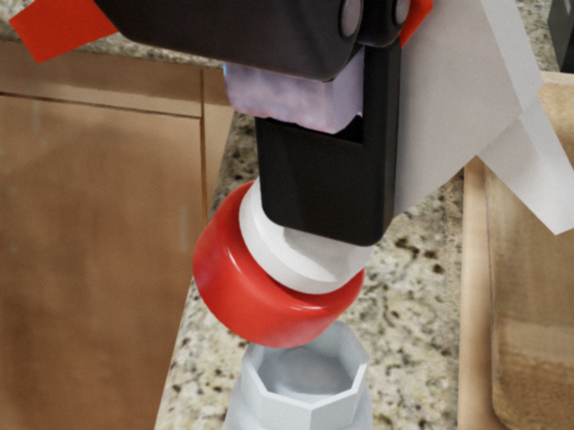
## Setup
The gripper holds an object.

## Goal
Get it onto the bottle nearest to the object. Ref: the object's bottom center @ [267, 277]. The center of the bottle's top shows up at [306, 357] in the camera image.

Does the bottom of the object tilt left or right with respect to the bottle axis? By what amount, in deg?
Left, 23°
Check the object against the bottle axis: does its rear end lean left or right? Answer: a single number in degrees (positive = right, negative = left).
23
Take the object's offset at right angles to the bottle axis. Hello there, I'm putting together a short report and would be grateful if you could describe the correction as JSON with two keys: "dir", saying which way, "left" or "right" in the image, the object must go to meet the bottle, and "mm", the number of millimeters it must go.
{"dir": "right", "mm": 10}
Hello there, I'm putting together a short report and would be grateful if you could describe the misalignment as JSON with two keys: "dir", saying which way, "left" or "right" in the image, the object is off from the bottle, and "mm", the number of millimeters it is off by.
{"dir": "left", "mm": 10}
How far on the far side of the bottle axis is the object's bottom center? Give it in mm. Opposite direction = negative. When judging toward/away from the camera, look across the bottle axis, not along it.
11
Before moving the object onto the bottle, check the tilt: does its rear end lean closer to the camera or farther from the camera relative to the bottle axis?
Closer
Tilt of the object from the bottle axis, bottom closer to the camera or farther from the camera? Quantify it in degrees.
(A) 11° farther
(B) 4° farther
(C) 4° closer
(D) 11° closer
A
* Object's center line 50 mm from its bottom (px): [387, 136]
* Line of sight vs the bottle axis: 40°
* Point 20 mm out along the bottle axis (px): [313, 294]
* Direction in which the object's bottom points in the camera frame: [-0.53, 0.46, 0.72]
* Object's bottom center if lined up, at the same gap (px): [310, 318]
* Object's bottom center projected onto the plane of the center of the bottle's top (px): [265, 317]
